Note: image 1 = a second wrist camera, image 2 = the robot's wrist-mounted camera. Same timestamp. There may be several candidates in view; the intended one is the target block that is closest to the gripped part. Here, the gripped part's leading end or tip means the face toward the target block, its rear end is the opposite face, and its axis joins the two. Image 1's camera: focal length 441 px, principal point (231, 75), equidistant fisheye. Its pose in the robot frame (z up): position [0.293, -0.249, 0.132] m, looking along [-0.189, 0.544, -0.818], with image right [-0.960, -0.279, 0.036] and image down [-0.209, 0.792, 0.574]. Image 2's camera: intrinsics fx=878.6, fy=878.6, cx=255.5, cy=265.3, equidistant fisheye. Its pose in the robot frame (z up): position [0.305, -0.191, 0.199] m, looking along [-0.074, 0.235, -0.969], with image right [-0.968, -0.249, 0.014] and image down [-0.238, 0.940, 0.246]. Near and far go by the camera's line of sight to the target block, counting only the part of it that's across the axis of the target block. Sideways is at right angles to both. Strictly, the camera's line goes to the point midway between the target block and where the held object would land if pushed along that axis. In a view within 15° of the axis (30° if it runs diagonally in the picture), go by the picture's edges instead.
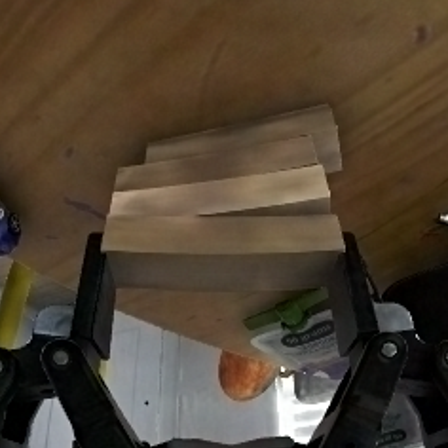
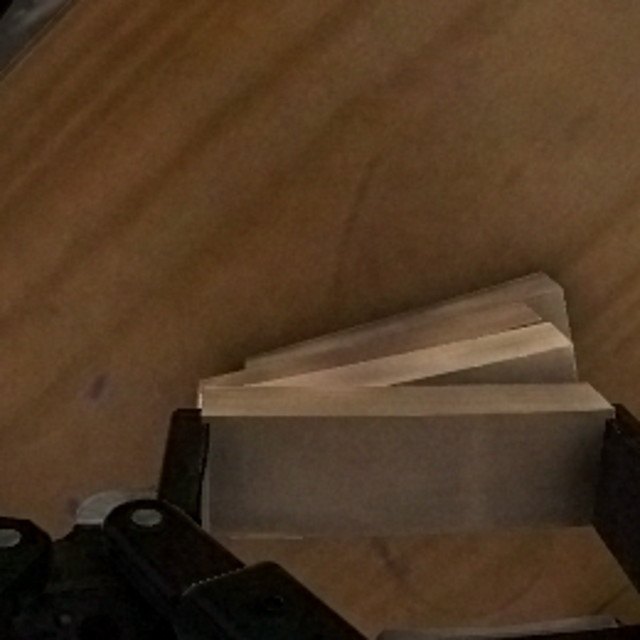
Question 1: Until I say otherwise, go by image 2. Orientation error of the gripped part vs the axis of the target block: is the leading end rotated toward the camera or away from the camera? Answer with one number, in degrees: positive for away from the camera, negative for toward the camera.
+1.6
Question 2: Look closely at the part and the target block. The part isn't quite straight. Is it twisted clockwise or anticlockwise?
clockwise
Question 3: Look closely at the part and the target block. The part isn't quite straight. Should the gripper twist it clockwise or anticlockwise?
anticlockwise
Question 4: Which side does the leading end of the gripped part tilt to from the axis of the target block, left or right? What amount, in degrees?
Left, 0.6 degrees
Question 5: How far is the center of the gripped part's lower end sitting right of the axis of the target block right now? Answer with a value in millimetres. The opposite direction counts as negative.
0
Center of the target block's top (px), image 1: (221, 234)
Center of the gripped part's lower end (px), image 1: (222, 238)
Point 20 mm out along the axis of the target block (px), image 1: (223, 284)
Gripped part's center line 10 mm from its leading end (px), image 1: (222, 262)
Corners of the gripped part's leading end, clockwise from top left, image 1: (107, 213), (337, 213), (323, 254), (117, 254)
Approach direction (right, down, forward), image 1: [-0.04, -0.57, 0.82]
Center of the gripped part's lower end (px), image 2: (399, 444)
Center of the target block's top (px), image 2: (397, 441)
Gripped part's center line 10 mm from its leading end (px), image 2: (408, 466)
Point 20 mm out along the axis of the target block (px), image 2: (415, 489)
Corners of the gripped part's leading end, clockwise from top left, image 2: (203, 385), (588, 381), (572, 492), (204, 501)
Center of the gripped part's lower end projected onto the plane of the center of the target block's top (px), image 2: (397, 440)
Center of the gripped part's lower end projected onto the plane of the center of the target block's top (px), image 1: (221, 233)
